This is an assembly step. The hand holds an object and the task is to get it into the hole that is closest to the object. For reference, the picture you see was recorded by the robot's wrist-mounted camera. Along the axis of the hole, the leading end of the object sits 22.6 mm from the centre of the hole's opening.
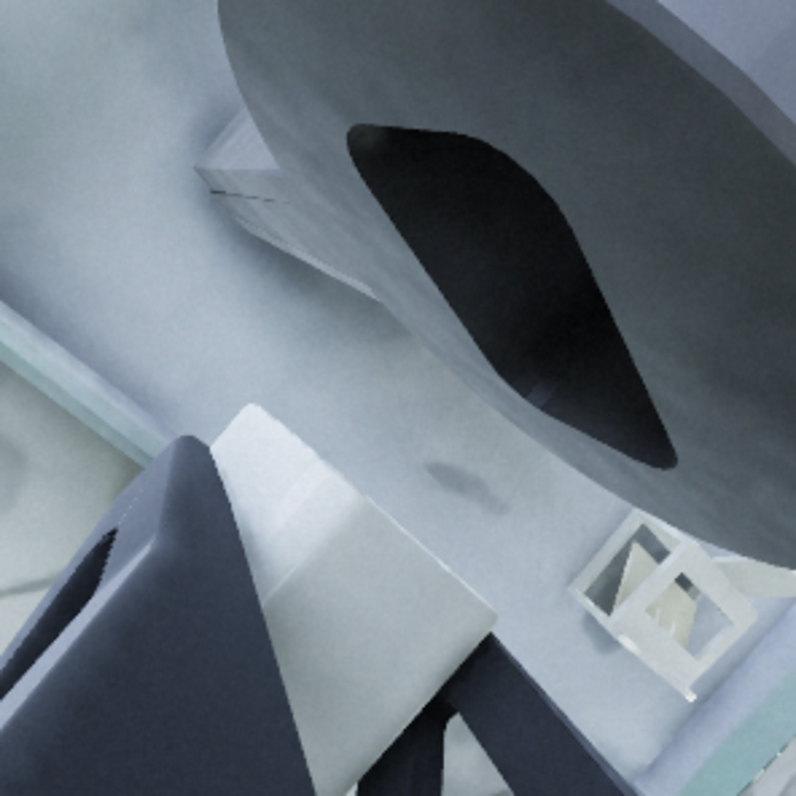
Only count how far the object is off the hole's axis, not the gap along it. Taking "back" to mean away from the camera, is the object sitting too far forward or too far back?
too far back

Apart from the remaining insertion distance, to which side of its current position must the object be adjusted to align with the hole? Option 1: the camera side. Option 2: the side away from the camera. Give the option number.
1

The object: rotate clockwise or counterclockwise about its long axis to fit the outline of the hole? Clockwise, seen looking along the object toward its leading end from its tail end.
clockwise

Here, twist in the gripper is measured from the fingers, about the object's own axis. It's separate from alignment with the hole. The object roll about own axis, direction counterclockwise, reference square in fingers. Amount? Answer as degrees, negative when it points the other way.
-9

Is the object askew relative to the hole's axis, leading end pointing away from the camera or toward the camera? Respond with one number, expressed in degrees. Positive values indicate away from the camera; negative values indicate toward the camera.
0

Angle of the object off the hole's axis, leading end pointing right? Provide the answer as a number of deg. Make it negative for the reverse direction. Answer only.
-1

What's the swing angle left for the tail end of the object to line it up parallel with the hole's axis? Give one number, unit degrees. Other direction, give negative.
1

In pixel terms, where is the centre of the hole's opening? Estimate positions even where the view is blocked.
[518, 315]

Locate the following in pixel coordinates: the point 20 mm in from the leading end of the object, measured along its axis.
[281, 627]

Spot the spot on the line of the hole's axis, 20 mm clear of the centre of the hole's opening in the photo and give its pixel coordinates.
[379, 472]

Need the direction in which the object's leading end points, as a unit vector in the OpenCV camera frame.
[0.65, -0.76, -0.04]

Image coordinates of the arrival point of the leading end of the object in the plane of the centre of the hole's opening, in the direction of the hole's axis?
[498, 379]

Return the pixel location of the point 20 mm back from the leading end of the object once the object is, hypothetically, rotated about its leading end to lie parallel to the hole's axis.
[280, 626]
